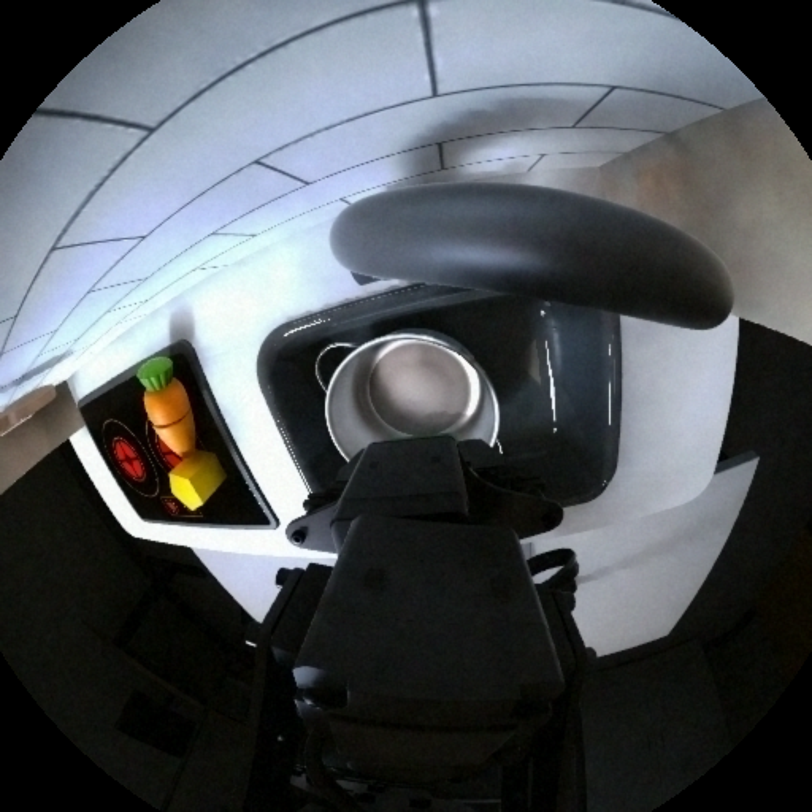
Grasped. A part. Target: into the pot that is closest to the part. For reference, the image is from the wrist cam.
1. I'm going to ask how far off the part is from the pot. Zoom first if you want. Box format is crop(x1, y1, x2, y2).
crop(170, 220, 580, 630)
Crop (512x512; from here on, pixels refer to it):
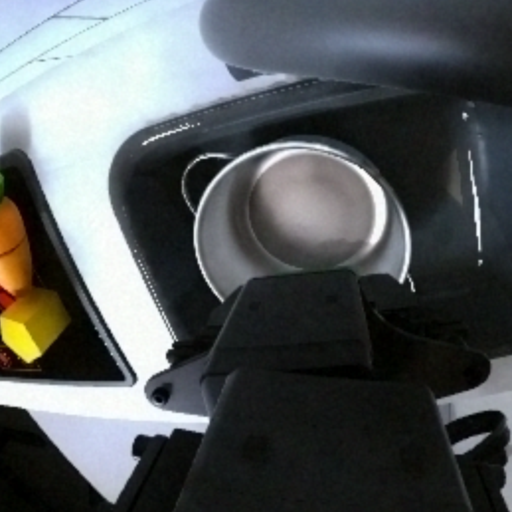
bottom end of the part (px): [318, 296]
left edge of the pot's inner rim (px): [198, 231]
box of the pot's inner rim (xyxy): [198, 147, 405, 335]
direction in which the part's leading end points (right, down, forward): [0.09, -0.07, 0.99]
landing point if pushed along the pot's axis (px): [324, 258]
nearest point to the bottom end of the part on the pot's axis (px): [289, 288]
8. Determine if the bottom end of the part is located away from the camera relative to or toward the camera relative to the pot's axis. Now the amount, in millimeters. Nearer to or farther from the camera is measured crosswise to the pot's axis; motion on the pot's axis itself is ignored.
away, 0.8 mm
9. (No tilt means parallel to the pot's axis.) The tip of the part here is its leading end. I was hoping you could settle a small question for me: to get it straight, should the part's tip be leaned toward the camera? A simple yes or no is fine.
Yes
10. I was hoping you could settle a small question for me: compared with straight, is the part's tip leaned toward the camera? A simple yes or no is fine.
No
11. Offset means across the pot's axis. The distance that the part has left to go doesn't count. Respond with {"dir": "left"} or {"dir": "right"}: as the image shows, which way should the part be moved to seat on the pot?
{"dir": "left"}
